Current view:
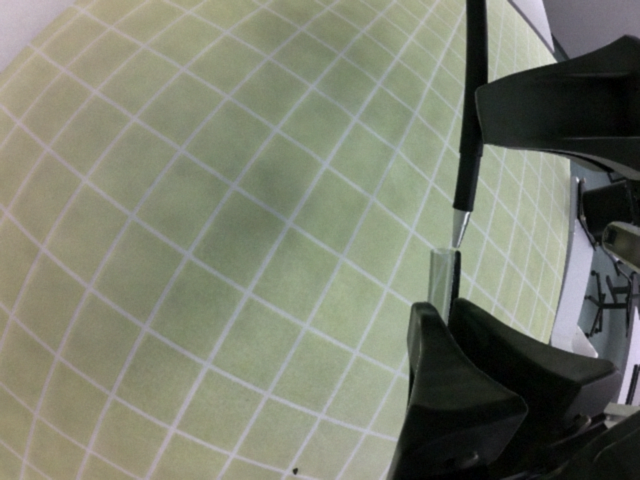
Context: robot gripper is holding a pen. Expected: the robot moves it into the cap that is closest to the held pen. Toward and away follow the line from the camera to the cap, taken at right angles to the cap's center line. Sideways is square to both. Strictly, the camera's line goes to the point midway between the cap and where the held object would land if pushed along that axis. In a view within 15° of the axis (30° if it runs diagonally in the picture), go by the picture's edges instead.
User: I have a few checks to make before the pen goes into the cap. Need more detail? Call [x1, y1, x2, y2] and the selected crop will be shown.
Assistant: [400, 180, 510, 290]
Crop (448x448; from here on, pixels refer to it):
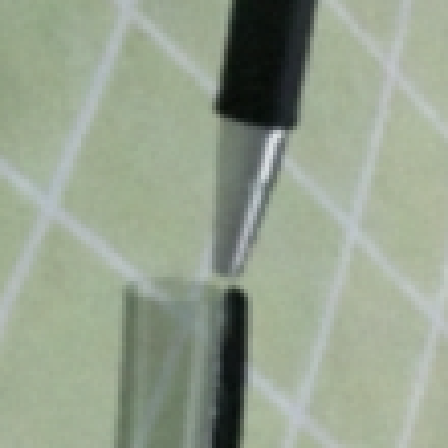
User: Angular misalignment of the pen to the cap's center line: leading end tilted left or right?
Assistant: Left
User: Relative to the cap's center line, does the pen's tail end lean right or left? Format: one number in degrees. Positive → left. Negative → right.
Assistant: -8
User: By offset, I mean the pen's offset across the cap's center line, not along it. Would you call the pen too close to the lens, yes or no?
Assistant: No
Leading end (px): (225, 273)
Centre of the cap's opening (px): (173, 289)
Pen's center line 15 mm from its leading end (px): (254, 123)
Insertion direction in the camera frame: [0.03, 0.98, 0.20]
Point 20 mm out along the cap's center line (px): (181, 77)
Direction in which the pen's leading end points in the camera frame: [-0.08, 0.95, 0.30]
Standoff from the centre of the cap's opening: 1 mm
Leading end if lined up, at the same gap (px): (174, 282)
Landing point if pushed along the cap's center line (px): (225, 280)
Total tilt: 9°
